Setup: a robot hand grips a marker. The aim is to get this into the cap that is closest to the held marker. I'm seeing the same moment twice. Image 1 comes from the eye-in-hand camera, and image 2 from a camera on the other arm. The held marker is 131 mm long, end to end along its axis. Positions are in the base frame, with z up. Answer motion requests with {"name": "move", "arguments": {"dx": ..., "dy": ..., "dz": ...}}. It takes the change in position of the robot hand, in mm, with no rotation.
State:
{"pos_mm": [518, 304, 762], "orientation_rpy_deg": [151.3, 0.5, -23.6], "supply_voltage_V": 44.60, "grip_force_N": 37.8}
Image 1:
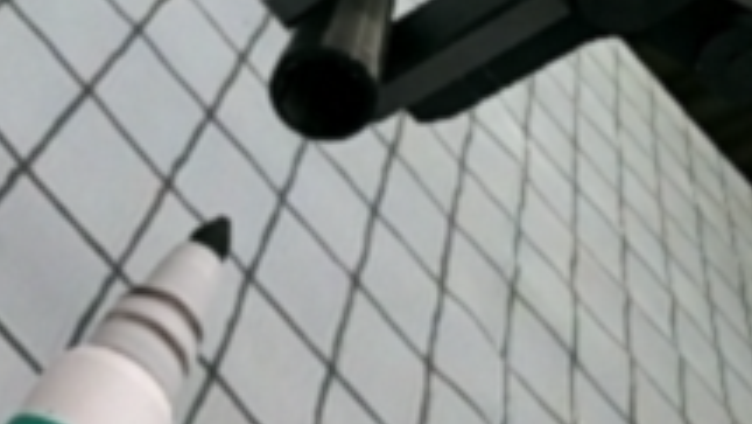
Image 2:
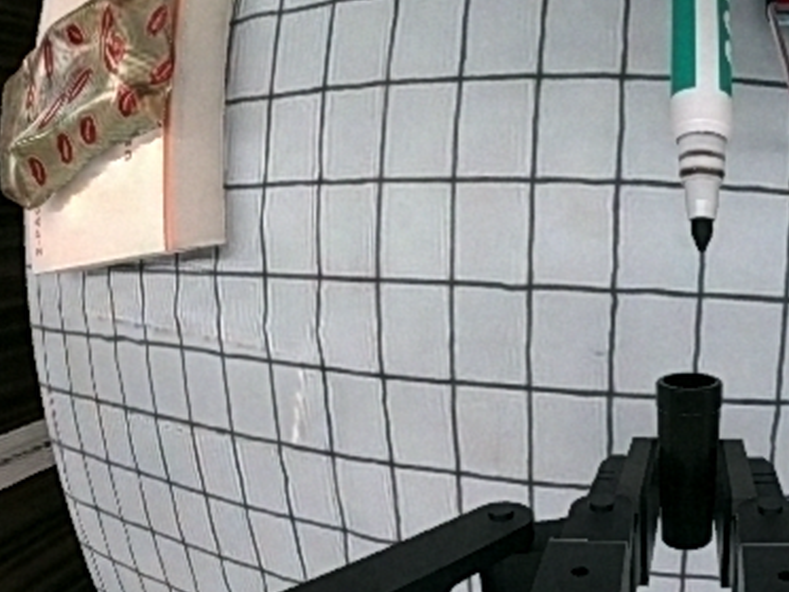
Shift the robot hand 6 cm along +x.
{"name": "move", "arguments": {"dx": 60, "dy": 0, "dz": 0}}
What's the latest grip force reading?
37.8 N
